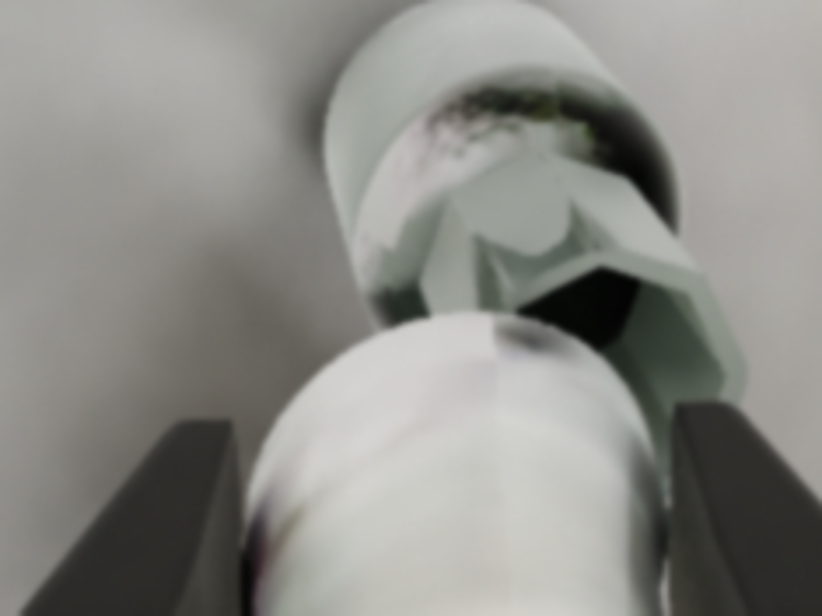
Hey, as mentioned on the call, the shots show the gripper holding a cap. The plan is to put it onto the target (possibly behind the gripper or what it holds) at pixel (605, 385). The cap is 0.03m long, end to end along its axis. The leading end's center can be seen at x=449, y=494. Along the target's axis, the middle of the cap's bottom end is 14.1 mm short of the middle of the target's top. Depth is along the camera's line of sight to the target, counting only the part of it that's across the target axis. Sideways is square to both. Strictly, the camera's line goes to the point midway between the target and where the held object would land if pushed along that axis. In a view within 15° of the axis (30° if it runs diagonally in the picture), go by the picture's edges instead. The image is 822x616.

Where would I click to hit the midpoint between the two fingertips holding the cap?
x=455, y=506

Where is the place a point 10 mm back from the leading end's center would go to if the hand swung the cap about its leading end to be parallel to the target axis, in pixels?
x=474, y=573

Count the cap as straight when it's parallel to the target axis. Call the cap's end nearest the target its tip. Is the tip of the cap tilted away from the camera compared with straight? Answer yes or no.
no

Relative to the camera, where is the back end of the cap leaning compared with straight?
Away from the camera

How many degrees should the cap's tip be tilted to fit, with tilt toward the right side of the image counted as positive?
-7°

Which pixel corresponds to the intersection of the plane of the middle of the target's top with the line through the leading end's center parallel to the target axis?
x=421, y=402

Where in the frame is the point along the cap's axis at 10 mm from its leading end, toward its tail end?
x=455, y=591

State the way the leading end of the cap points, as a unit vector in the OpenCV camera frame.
[-0.02, -0.16, 0.99]

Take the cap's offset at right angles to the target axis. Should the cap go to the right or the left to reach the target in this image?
The right

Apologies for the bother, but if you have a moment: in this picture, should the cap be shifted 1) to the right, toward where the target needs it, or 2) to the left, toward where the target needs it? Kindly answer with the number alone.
1
